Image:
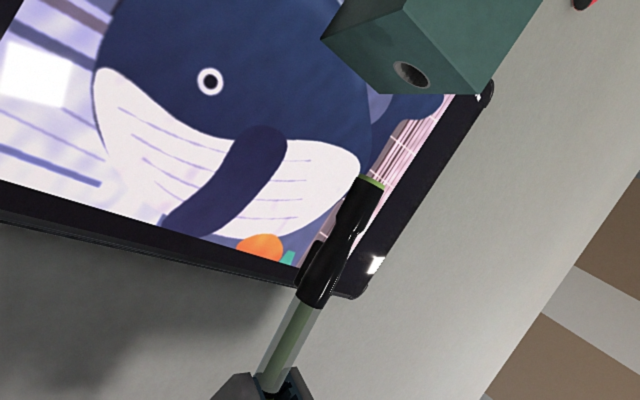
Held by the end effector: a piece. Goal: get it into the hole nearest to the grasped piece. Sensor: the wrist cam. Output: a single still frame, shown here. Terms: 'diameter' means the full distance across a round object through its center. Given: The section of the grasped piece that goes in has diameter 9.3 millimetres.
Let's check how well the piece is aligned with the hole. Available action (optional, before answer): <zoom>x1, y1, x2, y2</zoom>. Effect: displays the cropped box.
<zoom>230, 0, 550, 320</zoom>
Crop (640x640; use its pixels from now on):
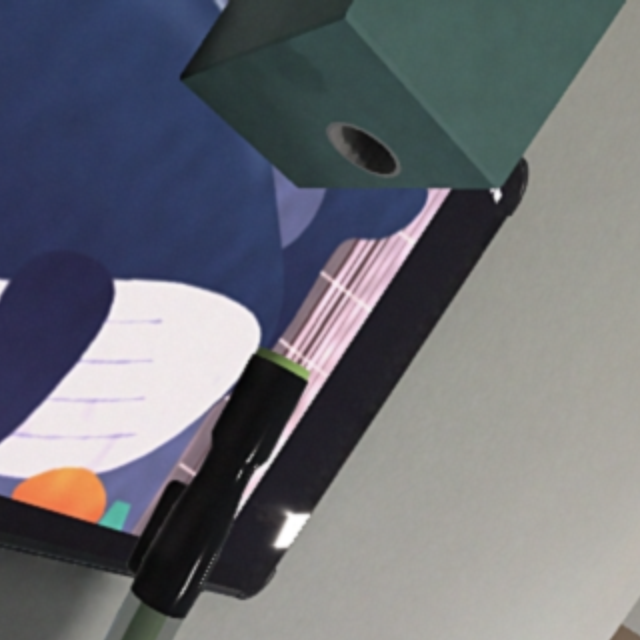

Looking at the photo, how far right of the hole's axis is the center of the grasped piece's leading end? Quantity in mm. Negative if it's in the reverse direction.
8

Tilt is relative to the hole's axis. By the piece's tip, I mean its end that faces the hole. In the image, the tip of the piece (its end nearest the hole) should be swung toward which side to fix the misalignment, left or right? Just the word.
right

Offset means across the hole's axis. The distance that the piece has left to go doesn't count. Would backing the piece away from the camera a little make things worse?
No

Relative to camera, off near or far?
Near

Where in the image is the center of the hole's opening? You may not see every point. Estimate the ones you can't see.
(362, 150)

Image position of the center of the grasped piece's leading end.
(284, 359)

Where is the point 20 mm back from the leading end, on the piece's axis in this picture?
(221, 479)

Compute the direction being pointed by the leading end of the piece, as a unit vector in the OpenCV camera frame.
[0.46, -0.89, -0.03]

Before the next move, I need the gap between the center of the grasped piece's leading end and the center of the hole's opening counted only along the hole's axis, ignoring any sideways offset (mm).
35

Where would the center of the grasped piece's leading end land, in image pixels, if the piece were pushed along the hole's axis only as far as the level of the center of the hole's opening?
(417, 161)

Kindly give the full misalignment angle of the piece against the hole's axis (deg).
6

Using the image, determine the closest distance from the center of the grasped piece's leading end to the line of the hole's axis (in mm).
11
